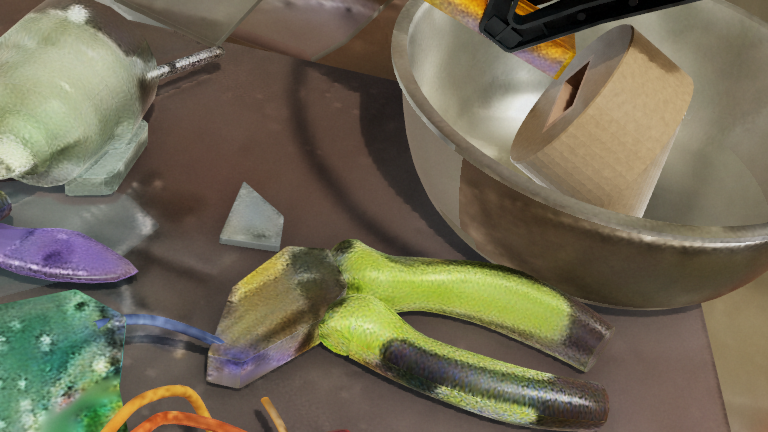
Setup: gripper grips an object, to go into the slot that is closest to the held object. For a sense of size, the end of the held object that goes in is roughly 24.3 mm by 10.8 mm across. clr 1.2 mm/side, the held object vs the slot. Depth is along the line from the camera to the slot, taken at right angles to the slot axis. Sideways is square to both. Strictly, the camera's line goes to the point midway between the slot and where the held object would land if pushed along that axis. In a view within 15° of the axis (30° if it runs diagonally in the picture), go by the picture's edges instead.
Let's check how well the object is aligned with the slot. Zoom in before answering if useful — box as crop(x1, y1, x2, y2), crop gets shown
crop(440, 0, 690, 250)
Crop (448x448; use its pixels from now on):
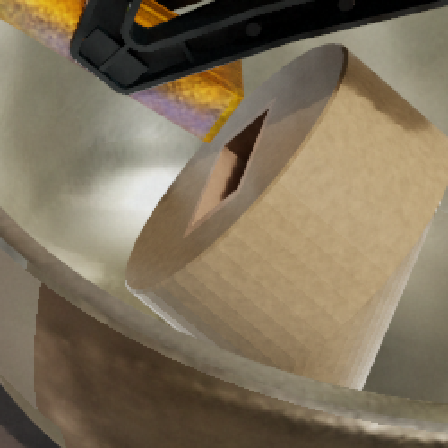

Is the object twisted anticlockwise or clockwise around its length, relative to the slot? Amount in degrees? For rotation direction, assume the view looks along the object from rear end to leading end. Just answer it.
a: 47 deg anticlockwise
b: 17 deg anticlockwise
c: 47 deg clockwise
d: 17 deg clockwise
b

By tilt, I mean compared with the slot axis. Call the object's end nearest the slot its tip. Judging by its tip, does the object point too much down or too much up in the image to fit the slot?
up

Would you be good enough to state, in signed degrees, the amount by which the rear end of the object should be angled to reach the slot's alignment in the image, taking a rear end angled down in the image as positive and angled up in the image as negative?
-8°

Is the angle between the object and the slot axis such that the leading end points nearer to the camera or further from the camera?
nearer

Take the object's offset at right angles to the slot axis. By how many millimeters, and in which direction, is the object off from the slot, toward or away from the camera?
4.2 mm away from the camera

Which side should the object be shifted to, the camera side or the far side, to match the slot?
The camera side, 4.2 mm.

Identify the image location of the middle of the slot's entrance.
(230, 166)

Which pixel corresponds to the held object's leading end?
(229, 101)

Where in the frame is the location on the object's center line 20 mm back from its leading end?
(140, 45)

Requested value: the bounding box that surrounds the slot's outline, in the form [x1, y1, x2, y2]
[190, 108, 269, 226]

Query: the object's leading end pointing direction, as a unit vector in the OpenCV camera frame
[0.86, 0.51, 0.11]

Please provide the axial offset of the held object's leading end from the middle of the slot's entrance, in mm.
7.5

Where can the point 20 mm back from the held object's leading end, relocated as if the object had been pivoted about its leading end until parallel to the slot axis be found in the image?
(150, 33)

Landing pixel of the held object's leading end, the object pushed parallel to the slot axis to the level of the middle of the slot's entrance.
(258, 125)
